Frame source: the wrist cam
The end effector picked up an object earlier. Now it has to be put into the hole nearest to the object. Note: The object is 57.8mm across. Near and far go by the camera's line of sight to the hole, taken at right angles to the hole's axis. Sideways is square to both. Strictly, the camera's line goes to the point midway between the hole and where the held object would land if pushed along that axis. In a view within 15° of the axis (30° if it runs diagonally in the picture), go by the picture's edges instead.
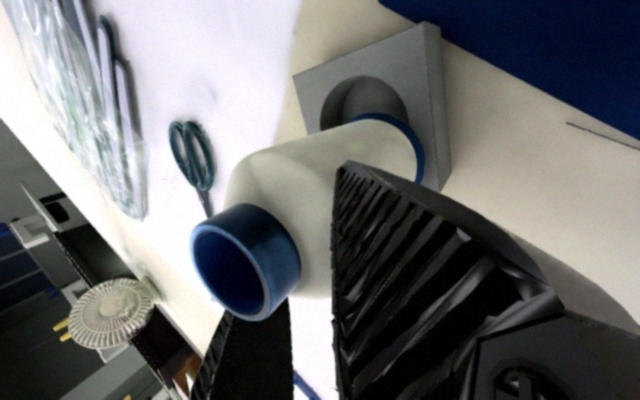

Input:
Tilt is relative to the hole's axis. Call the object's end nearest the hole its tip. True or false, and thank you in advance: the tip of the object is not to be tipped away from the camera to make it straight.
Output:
True

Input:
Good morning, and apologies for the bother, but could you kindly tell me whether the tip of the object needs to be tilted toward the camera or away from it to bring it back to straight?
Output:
Toward

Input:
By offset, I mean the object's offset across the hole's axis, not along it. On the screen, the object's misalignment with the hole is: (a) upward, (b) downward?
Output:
(b) downward

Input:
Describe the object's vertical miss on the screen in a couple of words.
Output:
Too far down

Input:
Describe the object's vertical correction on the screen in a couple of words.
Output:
Move it up
